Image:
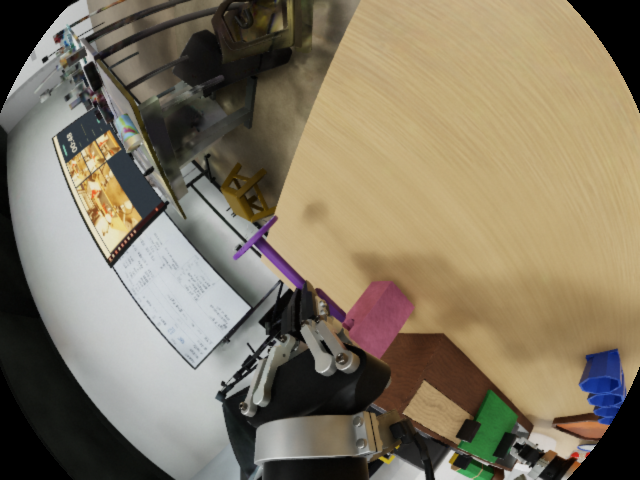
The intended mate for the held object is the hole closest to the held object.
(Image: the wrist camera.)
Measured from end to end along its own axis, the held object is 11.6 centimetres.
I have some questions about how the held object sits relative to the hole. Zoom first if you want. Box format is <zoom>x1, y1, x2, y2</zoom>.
<zoom>280, 260, 380, 360</zoom>
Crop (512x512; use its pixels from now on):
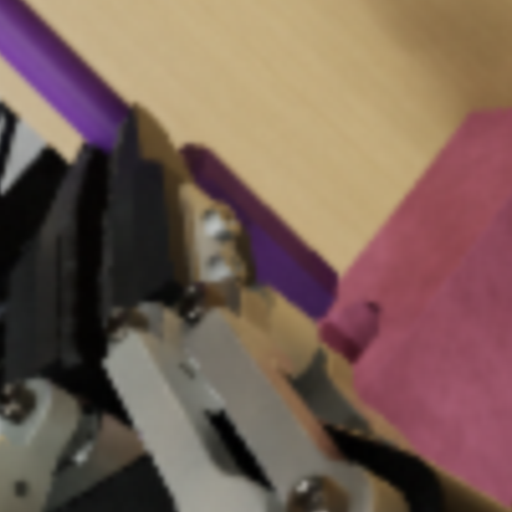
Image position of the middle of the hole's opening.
[338, 343]
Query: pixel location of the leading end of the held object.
[303, 308]
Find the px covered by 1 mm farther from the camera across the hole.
2.2
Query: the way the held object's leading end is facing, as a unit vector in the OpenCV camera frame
[0.66, 0.72, 0.23]
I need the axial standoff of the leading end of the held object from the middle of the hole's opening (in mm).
12.3
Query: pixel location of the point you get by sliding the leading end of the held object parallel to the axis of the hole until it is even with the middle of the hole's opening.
[344, 346]
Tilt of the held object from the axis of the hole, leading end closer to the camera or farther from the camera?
Farther
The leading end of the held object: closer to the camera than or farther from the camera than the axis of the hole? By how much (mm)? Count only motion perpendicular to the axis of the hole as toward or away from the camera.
Hard to tell from this view: somewhere between 7.0 mm closer and 3.0 mm farther. A closer look or another angle would help.
